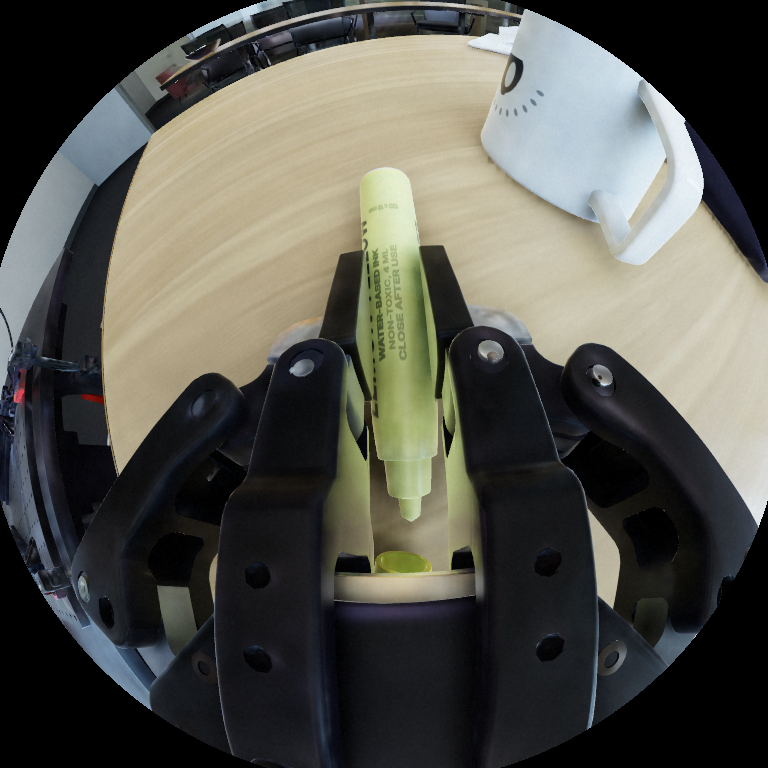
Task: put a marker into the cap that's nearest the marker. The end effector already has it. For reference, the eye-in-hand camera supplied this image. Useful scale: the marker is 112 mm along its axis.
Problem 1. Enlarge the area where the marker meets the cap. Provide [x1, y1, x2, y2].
[300, 420, 510, 630]
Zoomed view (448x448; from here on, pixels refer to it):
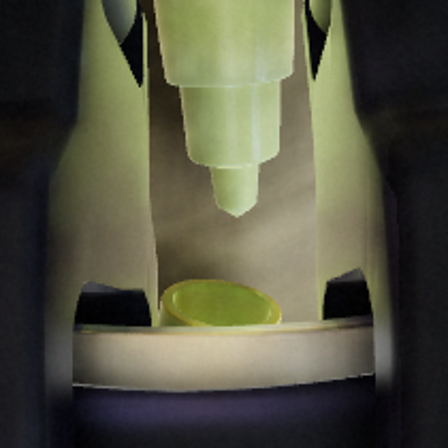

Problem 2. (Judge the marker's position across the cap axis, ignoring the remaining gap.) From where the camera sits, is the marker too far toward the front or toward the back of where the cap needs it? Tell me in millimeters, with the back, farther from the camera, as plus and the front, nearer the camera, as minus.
+3 mm

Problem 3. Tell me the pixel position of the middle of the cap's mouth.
[222, 303]

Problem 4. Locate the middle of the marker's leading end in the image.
[237, 217]

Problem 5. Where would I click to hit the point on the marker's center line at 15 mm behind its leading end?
[231, 108]

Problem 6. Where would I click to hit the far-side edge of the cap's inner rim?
[225, 284]

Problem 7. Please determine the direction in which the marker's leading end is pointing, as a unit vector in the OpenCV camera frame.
[0.07, 0.99, -0.11]

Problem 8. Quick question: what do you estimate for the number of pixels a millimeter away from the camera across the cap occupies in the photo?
3.3

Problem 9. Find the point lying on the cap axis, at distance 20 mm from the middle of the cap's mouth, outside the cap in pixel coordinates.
[247, 163]

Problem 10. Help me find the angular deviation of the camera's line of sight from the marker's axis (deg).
67.4

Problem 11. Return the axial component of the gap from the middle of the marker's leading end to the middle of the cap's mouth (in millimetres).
12

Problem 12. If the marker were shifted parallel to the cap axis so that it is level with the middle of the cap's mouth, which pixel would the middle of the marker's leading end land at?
[222, 293]
